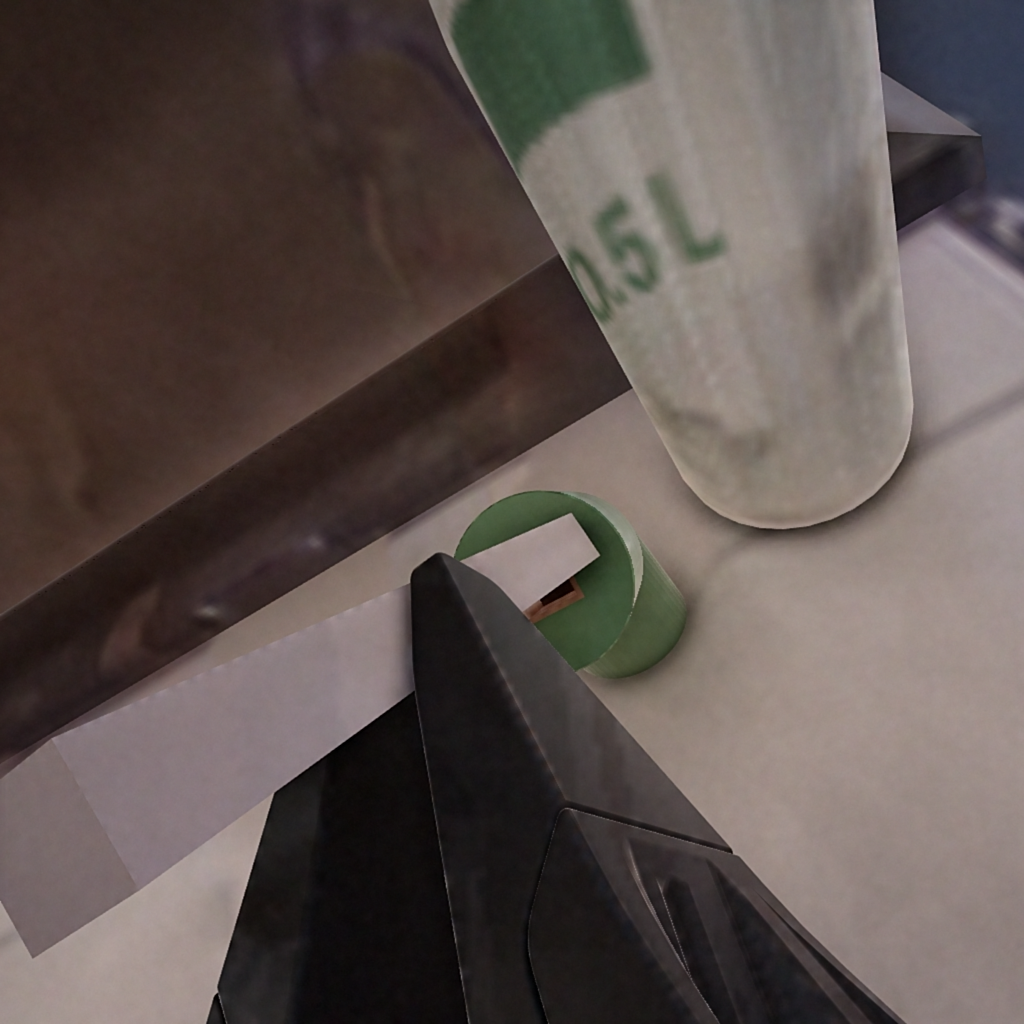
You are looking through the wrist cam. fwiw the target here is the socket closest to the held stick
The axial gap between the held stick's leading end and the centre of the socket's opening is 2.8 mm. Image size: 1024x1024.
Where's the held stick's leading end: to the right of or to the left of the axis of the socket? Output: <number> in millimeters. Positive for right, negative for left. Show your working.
Leading end at (563, 548), socket at (540, 584)
Gap along the axis ≈ 2.8 mm
Pushed straight in, it lands at (565, 547)
Its miss has a component of 25.8 px right
Scale that way ≈ 5.42 px/mm
Offset = 25.8 / 5.42 = 4.8 mm
Answer: +4.8
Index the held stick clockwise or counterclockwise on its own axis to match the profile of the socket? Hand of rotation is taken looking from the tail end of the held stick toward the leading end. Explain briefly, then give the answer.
Across its leading end, its midline runs from (549, 527) to (578, 569)
Matched to the socket, that would run from (551, 526) to (575, 571)
So it's rolled about 6° counterclockwise
Answer: Clockwise
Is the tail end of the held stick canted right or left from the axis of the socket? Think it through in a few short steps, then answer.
Leading end at (563, 548)
50 mm back along its center line: (448, 615)
If it were straight, that would be at (505, 578)
The difference has a component of 57.7 px left
At about 8.35 px/mm, that's 57.7 / 8.35 = 6.9 mm
Its tail end leans asin(6.9 / 50) = 8° that way, so its leading end points right
Answer: Left
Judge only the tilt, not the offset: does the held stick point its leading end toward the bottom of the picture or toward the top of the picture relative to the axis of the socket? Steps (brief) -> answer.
Leading end at (563, 548)
50 mm back along its center line: (448, 615)
If it were straight, that would be at (505, 578)
The difference has a component of 39.3 px toward the bottom of the picture
At about 8.57 px/mm, that's 39.3 / 8.57 = 4.6 mm
Its tail end leans asin(4.6 / 50) = 5° that way, so its leading end points toward the top of the picture
Answer: Up
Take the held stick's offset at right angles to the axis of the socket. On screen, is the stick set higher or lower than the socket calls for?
higher
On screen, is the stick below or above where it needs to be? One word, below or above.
above
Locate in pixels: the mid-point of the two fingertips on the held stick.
(407, 612)
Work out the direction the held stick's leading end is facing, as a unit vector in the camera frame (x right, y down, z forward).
[0.33, -0.11, 0.94]
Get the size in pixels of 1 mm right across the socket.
5.4
